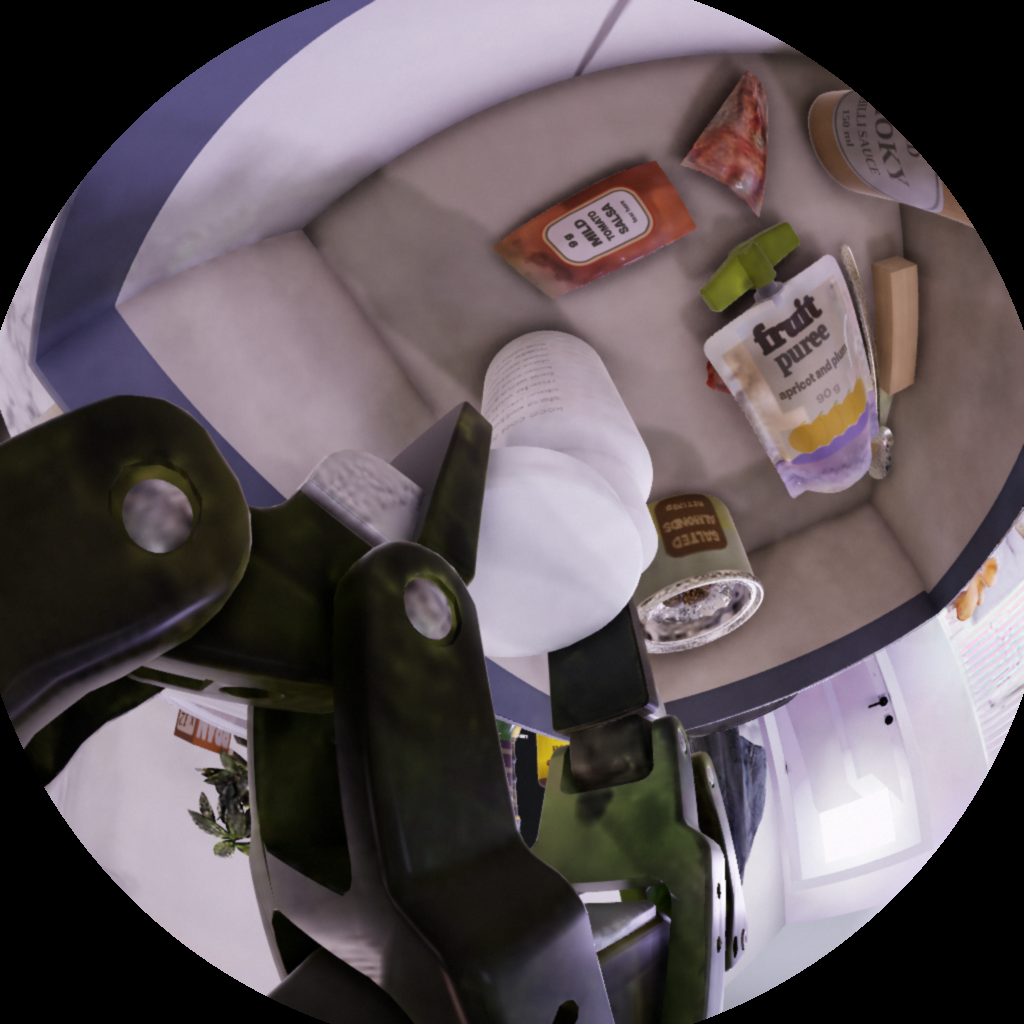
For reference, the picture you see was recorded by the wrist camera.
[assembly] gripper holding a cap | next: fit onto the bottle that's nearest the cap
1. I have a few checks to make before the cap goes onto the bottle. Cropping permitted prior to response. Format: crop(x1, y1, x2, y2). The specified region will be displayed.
crop(190, 250, 700, 760)
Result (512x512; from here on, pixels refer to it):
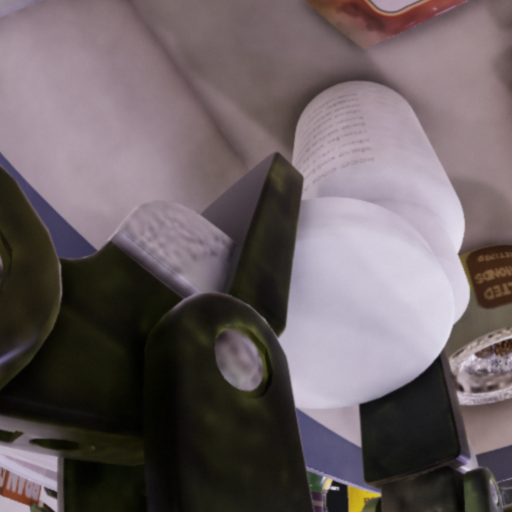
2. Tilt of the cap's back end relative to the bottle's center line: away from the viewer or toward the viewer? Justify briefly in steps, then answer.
Leading end at (326, 300)
10 mm back along its center line: (330, 336)
If it were straight, that would be at (327, 342)
The difference has a component of 4.9 px toward the viewer
At about 2.92 px/mm, that's 4.9 / 2.92 = 1.7 mm
Its back end leans asin(1.7 / 10) = 10° that way, so its leading end points away from the viewer
Answer: Toward
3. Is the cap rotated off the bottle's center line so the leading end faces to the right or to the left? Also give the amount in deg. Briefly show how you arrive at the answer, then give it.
Leading end at (326, 300)
10 mm back along its center line: (330, 336)
If it were straight, that would be at (327, 342)
The difference has a component of 4.3 px to the right
At about 5.37 px/mm, that's 4.3 / 5.37 = 0.8 mm
Its back end leans asin(0.8 / 10) = 5° that way, so its leading end points to the left
Answer: 5° left
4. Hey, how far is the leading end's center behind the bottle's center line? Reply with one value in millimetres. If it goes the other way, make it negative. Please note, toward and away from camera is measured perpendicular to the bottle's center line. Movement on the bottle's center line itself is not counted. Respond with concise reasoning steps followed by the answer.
Leading end at (326, 300), bottle at (389, 310)
Gap along the axis ≈ 6.7 mm
Pushed straight on, it lands at (326, 276)
Its miss has a component of 40.5 px toward the viewer
Scale that way ≈ 2.74 px/mm
Offset = 40.5 / 2.74 = 14.8 mm
Answer: -14.8
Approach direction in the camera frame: [-0.01, -0.72, 0.70]
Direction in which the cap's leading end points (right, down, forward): [-0.07, -0.58, 0.81]
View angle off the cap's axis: 42°
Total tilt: 11°
